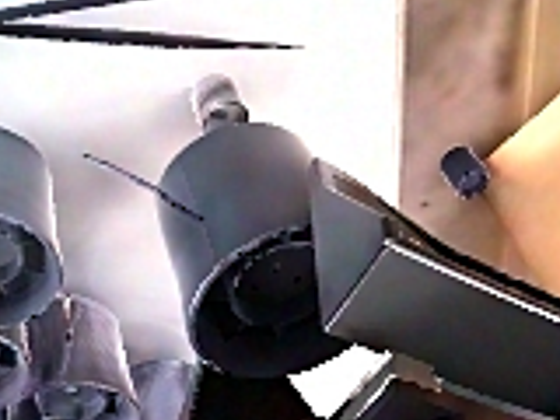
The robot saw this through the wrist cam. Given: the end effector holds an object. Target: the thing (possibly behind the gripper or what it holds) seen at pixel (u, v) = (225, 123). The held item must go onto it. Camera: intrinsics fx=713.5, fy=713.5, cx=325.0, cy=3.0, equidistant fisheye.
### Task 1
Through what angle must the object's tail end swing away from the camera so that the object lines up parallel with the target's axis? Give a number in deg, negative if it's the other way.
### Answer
3

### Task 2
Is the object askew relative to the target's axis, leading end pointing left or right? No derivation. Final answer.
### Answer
left

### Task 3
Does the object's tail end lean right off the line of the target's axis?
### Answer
yes
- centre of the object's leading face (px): (239, 195)
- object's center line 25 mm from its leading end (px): (265, 246)
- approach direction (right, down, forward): [-0.34, -0.43, 0.84]
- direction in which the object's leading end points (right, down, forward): [-0.38, -0.36, 0.85]
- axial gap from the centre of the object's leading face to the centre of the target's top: 39.9 mm
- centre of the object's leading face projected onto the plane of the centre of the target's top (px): (211, 121)
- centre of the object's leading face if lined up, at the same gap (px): (255, 195)
